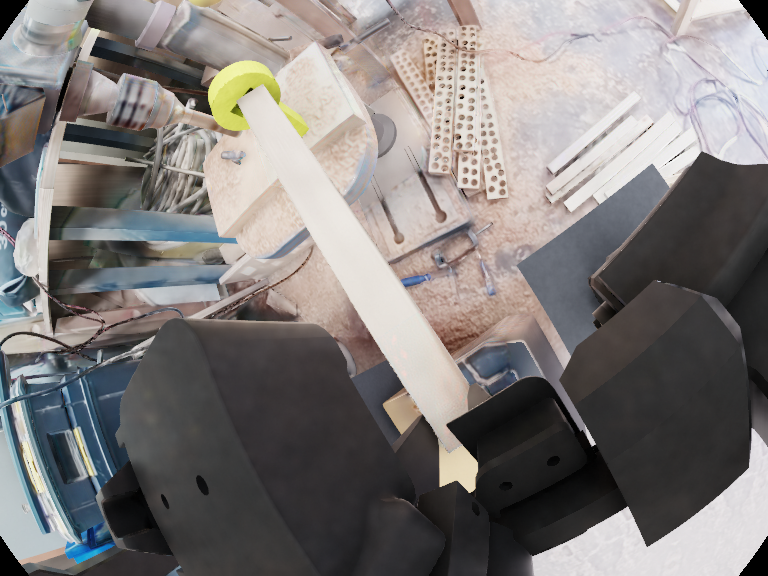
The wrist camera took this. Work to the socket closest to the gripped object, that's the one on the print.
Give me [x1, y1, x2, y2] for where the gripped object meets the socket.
[160, 40, 310, 190]
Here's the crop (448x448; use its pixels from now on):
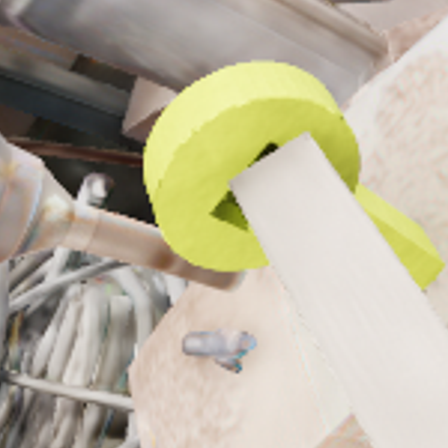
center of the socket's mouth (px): (260, 188)
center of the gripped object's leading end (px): (276, 172)
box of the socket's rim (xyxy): [208, 140, 312, 233]
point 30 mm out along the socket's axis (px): (284, 240)
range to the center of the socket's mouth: 31.4 cm
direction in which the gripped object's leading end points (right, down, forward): [-0.53, -0.81, 0.26]
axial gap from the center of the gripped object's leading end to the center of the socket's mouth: 4.7 mm
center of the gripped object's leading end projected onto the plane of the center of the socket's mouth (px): (273, 164)
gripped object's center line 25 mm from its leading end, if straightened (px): (297, 215)
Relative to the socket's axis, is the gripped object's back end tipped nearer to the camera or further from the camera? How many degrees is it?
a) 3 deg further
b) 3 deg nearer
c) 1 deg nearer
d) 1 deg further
b
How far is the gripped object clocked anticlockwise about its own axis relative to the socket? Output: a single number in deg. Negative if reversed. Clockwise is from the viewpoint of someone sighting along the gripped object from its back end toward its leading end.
-24
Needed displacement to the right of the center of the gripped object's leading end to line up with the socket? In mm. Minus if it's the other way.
-6.6
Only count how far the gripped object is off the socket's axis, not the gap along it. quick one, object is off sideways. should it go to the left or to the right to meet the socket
to the left
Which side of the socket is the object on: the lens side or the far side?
the lens side
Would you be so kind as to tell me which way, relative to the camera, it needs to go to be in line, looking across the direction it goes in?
Away from the camera
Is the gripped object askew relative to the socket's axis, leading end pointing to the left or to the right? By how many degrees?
3 deg left
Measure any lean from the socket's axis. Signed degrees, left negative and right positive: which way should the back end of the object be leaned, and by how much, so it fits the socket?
-3°
